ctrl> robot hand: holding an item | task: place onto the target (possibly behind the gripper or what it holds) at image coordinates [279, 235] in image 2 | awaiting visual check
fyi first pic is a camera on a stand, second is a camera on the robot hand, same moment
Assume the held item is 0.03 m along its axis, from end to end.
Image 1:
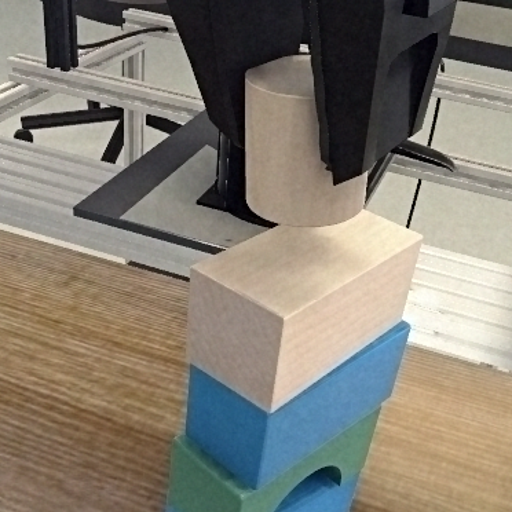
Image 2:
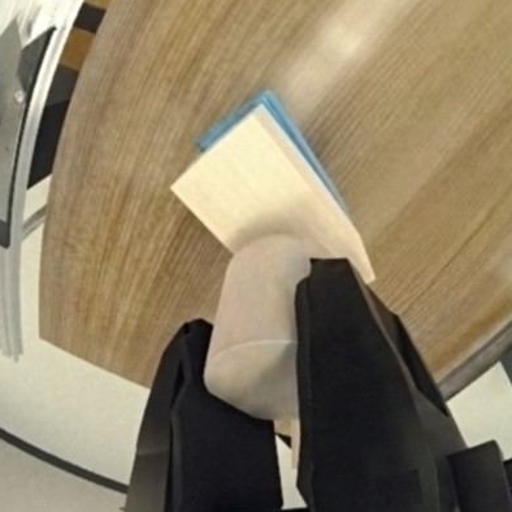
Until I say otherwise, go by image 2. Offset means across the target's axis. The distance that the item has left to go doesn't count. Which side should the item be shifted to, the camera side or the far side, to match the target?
The camera side, 5.0 mm.
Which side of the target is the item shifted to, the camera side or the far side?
The far side, 5.0 mm.
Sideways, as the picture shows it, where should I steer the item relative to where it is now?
Further left
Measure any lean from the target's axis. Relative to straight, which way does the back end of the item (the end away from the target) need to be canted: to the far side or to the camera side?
Camera side
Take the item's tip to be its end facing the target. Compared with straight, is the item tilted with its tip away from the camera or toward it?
It's tilted with its tip toward the camera.
